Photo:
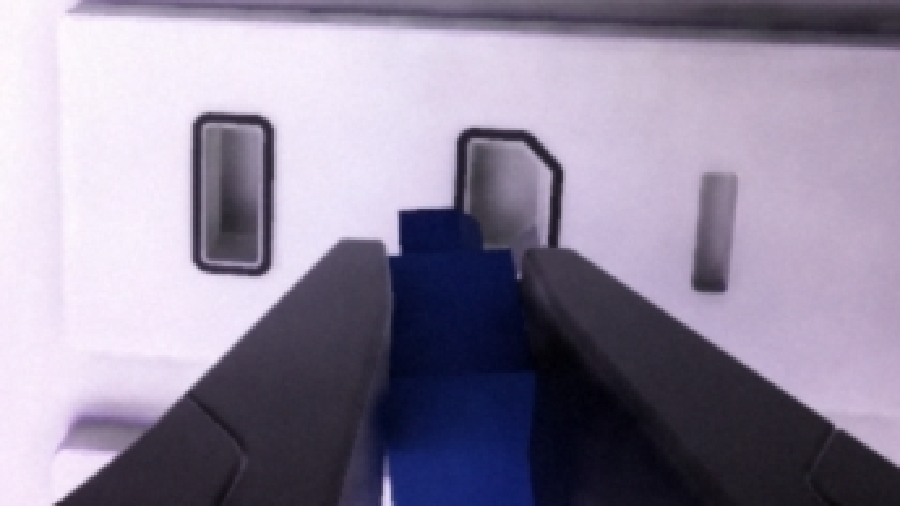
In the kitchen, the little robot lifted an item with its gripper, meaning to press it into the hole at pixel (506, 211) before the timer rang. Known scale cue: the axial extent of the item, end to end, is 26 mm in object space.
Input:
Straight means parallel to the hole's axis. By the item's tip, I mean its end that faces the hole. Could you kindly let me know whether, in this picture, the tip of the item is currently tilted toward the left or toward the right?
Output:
The tip is tilted toward the left.

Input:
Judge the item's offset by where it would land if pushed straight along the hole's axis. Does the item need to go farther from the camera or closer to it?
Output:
Farther from the camera, by 7.2 mm.

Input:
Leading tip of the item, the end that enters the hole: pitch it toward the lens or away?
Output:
Away

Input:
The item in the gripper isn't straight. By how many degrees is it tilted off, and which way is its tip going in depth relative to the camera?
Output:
15°, tip toward the camera

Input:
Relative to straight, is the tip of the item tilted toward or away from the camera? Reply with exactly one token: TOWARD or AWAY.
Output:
TOWARD

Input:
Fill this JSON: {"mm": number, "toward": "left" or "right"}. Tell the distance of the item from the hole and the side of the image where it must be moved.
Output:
{"mm": 7.9, "toward": "right"}

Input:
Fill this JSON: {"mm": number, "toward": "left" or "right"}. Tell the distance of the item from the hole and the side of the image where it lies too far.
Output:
{"mm": 7.9, "toward": "left"}

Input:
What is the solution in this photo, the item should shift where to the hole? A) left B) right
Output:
B
